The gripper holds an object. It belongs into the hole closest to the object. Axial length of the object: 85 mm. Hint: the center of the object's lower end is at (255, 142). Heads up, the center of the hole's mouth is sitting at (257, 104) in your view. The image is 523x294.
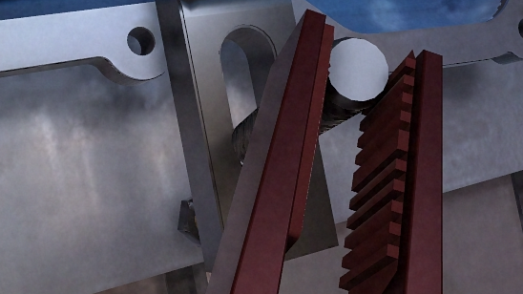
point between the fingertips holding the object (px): (351, 65)
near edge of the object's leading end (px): (231, 148)
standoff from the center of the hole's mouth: 7.6 mm
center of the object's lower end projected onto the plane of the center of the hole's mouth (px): (244, 144)
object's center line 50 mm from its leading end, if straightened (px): (351, 127)

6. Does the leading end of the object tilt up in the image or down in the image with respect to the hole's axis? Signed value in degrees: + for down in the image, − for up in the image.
8

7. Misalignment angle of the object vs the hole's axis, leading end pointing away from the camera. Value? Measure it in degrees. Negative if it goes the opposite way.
13

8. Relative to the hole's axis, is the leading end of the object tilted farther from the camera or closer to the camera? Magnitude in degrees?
farther, 13°

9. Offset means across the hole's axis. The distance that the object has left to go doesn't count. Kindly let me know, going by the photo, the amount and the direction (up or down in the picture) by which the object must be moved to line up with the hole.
Up, 11.1 mm

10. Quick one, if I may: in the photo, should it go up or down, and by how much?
Up, 11.1 mm

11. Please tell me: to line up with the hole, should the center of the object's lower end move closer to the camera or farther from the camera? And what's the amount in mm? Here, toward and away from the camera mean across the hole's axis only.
farther, 7.4 mm
